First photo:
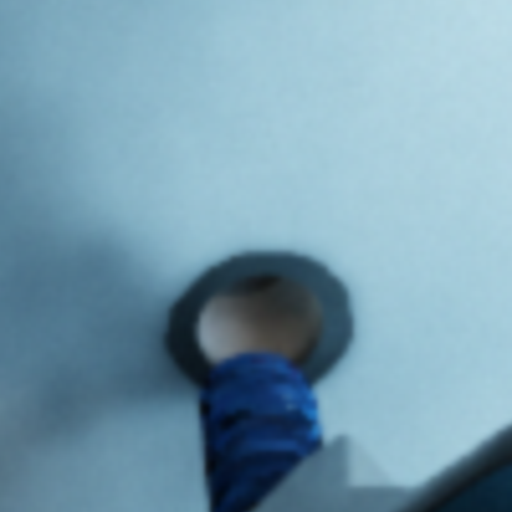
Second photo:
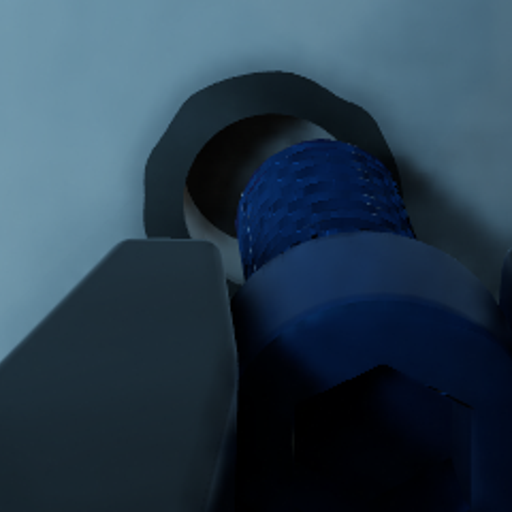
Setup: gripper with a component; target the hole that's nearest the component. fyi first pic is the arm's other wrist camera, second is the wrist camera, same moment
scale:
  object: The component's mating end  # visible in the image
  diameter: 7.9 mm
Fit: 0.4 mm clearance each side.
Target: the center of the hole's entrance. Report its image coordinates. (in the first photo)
(261, 327)

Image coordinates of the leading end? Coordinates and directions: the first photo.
(257, 400)

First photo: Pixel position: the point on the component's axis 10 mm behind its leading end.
(268, 489)

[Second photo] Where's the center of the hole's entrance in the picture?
(272, 202)

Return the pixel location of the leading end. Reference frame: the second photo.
(319, 217)

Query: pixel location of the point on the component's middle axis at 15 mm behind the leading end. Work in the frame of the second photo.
(349, 332)

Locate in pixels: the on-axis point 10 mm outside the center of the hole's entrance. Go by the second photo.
(280, 250)

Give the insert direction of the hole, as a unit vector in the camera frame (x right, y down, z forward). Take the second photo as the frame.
[0.05, -0.05, 1.00]

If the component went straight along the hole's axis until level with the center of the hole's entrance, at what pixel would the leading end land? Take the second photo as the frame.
(313, 191)

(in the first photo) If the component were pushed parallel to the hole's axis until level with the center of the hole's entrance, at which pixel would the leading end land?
(244, 349)

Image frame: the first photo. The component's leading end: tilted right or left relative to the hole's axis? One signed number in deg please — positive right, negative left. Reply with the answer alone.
4

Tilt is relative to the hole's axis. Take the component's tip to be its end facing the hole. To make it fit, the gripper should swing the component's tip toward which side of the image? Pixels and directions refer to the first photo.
Left

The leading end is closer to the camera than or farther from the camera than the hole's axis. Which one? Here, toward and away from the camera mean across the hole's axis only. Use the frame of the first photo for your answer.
farther

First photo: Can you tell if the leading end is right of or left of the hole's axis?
left

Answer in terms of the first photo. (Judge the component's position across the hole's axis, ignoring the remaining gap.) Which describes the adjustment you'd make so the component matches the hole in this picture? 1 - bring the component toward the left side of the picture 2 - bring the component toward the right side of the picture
2

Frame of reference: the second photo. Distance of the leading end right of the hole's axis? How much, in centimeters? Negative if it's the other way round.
0.20

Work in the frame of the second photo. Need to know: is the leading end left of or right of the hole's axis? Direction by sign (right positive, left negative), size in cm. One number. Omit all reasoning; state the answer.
0.20
